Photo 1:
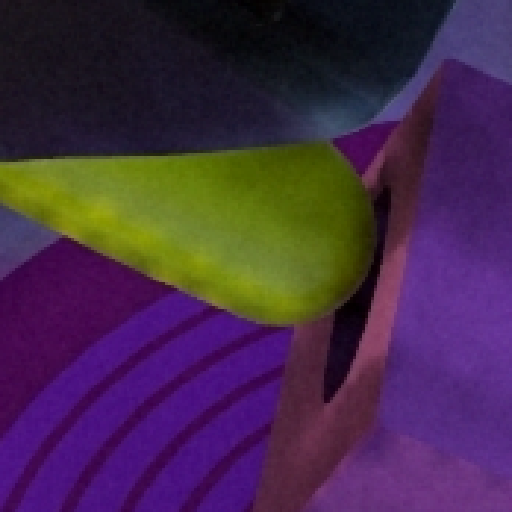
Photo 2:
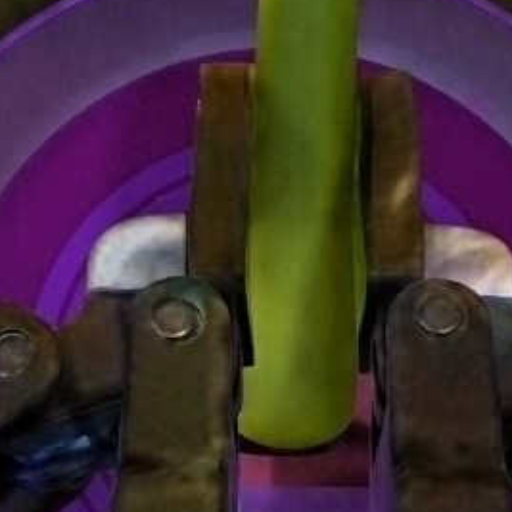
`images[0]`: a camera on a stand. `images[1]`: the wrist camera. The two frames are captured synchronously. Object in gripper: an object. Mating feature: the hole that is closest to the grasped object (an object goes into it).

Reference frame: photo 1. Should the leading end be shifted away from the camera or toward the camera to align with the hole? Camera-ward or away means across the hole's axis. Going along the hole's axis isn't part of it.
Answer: Away

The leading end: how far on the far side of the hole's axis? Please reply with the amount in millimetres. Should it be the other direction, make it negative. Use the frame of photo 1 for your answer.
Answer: -0.8

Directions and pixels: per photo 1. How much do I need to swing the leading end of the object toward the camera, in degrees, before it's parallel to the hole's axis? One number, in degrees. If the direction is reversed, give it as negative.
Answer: -1
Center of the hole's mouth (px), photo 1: (357, 291)
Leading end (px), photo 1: (370, 260)
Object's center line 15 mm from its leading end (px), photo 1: (227, 199)
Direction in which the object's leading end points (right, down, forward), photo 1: [0.90, 0.38, 0.19]
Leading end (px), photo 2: (288, 444)
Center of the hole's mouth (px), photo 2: (277, 433)
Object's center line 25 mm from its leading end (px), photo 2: (293, 338)
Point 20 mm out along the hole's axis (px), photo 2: (279, 351)
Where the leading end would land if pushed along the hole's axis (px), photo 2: (288, 444)
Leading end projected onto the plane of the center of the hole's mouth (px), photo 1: (372, 261)
